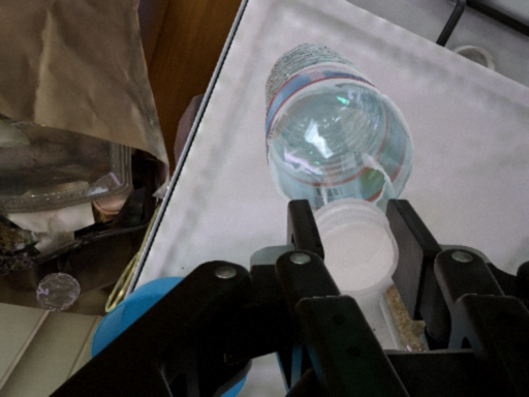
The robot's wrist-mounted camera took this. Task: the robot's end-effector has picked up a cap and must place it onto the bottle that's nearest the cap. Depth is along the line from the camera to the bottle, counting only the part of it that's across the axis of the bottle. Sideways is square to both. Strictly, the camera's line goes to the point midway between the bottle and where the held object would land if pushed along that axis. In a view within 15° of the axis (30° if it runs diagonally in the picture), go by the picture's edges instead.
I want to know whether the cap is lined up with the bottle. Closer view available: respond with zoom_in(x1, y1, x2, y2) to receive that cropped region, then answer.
zoom_in(250, 120, 430, 300)
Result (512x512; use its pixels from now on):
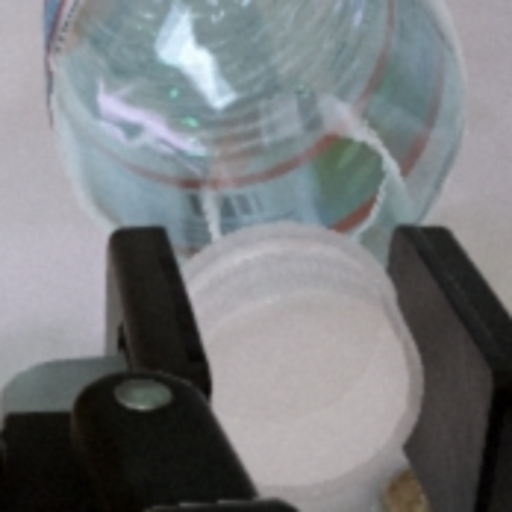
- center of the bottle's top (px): (315, 227)
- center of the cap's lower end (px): (275, 334)
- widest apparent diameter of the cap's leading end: 250 px
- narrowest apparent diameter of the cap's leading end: 214 px
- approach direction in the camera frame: [-0.01, -0.39, 0.92]
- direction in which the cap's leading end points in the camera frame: [-0.02, -0.42, 0.91]
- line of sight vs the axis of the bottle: 25°
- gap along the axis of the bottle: 16.4 mm
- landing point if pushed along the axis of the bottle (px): (254, 274)

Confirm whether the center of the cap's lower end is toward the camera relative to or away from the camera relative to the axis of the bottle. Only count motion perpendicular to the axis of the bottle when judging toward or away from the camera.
away

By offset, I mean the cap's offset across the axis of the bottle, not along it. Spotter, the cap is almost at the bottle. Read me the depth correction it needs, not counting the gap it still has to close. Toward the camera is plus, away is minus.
+2.9 mm
